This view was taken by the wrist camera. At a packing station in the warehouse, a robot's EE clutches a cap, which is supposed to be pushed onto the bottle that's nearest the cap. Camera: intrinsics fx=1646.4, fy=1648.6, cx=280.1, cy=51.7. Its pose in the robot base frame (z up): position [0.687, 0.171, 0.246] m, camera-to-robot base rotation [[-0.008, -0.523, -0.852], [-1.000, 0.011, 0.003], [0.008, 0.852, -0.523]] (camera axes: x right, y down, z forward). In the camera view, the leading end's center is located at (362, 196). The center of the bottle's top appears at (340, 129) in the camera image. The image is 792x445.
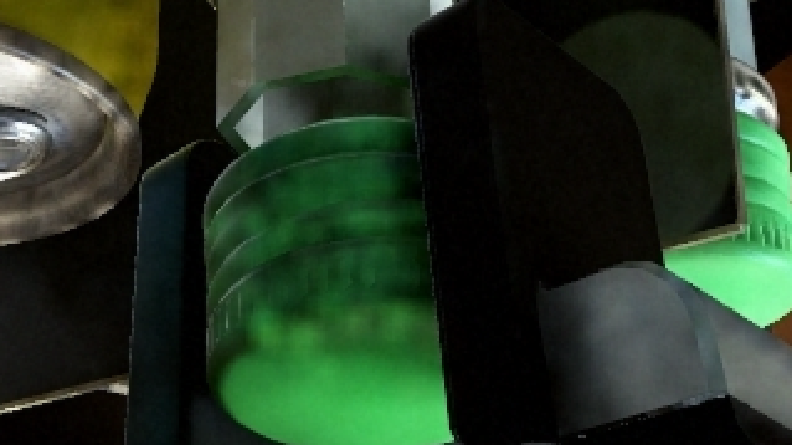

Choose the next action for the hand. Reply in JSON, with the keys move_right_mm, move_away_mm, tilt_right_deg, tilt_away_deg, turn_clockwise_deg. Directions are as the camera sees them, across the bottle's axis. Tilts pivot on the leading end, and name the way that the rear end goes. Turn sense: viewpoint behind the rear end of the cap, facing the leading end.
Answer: {"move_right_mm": -1.6, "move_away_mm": 1.5, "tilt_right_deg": -1, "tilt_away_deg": 6, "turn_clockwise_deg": 0}
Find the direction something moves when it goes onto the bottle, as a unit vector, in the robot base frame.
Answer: [0.00, 0.00, -1.00]
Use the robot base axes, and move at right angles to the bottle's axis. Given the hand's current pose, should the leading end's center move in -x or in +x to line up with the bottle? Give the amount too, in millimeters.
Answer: -x, 2 mm
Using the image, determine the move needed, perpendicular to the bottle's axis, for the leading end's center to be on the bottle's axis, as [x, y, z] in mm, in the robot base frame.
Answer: [-1.6, 1.5, 0.0]
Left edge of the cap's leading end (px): (205, 204)
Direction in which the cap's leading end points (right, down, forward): [-0.02, -0.79, 0.61]
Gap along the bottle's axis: 7 mm
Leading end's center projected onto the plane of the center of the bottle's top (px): (359, 119)
